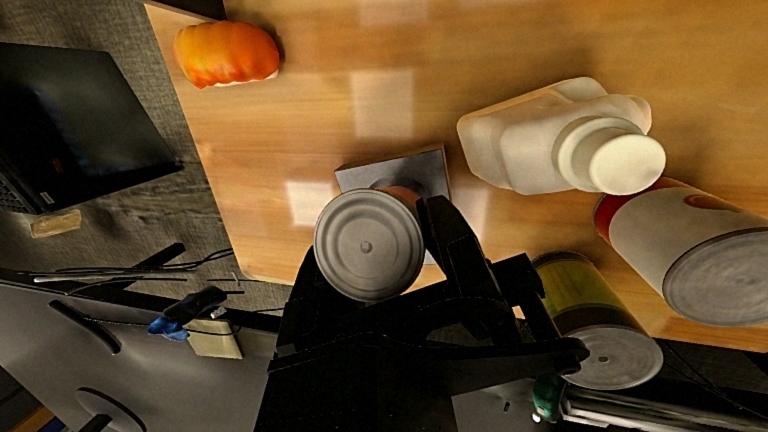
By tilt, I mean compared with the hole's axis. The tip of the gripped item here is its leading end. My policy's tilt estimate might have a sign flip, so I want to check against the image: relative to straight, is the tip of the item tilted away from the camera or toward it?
The tip is tilted away from the camera.

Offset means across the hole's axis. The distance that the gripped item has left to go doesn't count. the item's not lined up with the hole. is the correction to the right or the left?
to the left

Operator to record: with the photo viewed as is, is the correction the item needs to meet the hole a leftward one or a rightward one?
Leftward

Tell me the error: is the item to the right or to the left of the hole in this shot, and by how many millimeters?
To the right, 2.1 millimeters

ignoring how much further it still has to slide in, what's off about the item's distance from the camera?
it's too far

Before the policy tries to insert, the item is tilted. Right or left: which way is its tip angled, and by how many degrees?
Right, 7.2 degrees
